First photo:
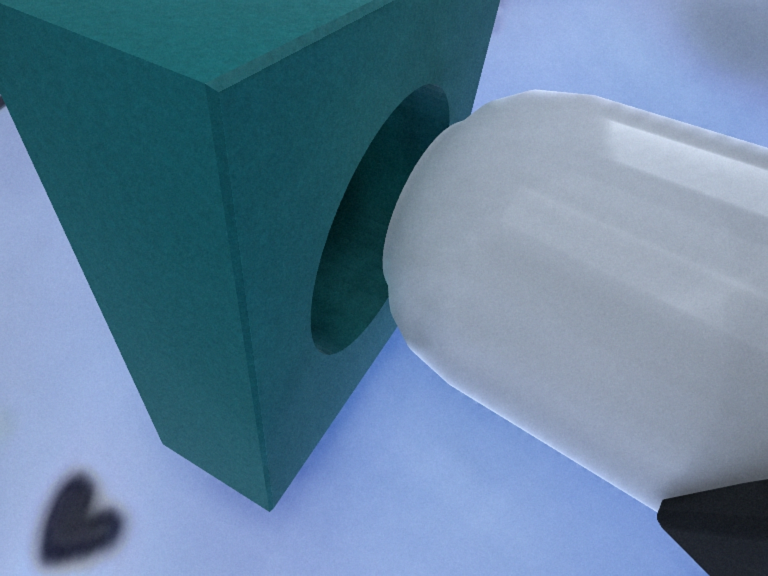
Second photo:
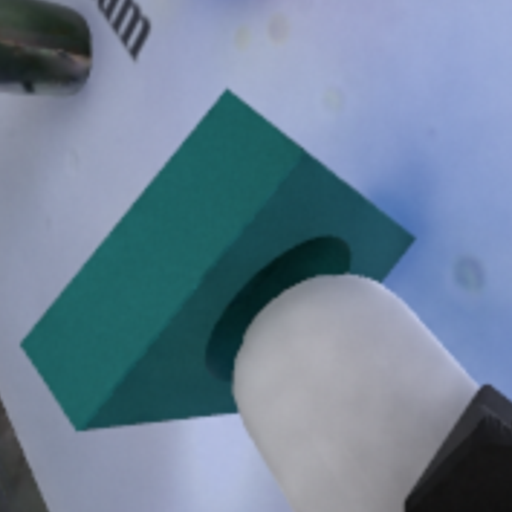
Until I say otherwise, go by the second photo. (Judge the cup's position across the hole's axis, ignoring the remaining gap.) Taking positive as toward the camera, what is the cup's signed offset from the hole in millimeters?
+8.1 mm
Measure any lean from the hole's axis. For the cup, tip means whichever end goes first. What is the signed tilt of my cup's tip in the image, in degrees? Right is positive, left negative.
8°
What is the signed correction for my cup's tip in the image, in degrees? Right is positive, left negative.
-8°
